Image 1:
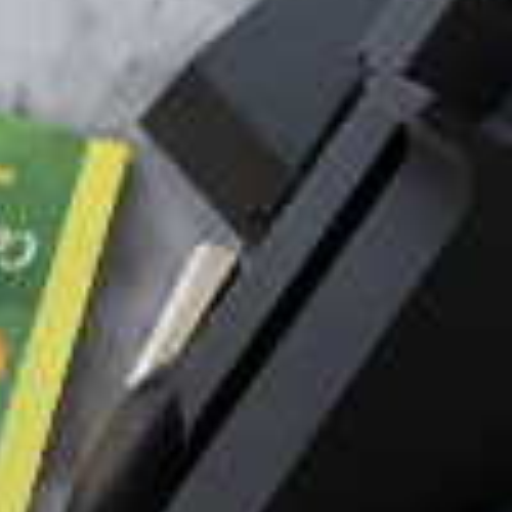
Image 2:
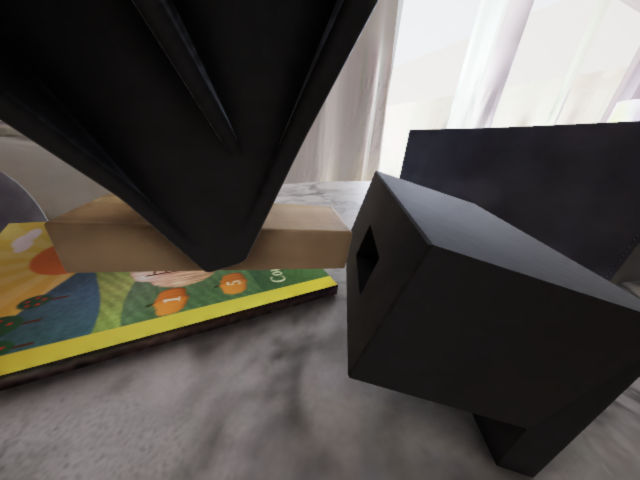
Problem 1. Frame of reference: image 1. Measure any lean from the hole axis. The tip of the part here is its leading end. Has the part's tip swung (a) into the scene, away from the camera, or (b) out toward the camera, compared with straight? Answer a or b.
b

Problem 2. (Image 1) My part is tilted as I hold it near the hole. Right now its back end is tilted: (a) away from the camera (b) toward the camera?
a

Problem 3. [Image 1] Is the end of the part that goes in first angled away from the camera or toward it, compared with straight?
toward

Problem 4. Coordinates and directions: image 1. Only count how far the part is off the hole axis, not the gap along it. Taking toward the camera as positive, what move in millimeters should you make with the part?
-3 mm

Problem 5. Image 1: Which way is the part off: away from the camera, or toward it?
toward

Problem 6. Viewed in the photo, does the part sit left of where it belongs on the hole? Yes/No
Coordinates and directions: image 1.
Yes

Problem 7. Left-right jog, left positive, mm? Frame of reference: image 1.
-5 mm

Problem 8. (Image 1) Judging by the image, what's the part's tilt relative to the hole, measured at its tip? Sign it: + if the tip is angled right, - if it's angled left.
-16°

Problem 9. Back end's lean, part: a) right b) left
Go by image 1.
a

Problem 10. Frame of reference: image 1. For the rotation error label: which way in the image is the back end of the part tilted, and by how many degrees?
Right, 16°
